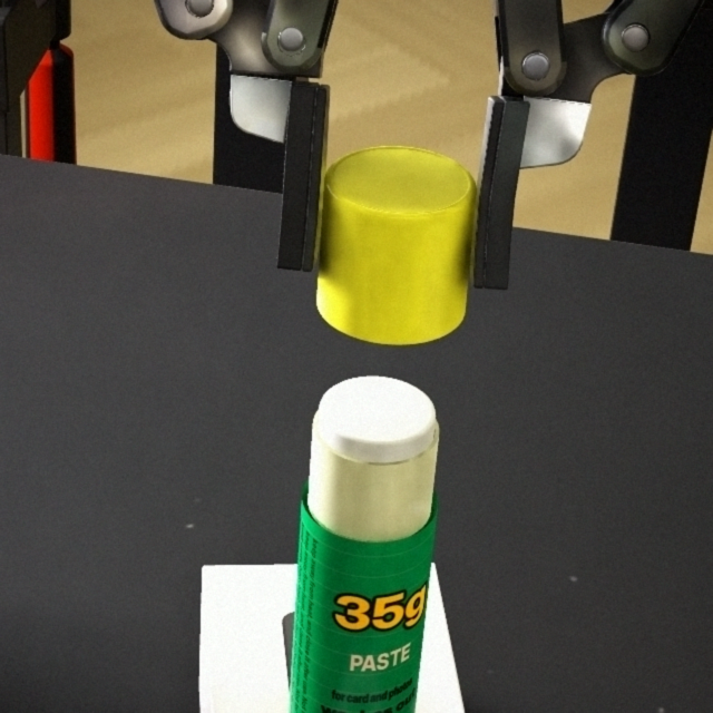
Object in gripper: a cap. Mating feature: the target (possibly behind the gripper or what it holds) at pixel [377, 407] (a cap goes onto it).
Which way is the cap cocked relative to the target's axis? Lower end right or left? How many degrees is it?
0°
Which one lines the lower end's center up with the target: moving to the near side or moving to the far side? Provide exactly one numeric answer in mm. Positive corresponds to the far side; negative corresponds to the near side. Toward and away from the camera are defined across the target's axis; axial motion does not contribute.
1.5
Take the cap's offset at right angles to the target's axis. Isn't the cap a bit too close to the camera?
Yes
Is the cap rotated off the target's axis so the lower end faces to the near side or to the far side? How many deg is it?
1° to the near side
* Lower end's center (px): (391, 305)
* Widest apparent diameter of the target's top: 118 px
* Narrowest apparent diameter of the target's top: 69 px
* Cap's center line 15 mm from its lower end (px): (396, 241)
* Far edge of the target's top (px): (380, 374)
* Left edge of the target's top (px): (319, 402)
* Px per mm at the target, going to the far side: 2.8
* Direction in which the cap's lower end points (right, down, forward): [-0.06, 0.84, 0.54]
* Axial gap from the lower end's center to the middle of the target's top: 27.0 mm
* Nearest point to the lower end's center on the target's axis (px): (387, 300)
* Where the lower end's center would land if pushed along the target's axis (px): (381, 412)
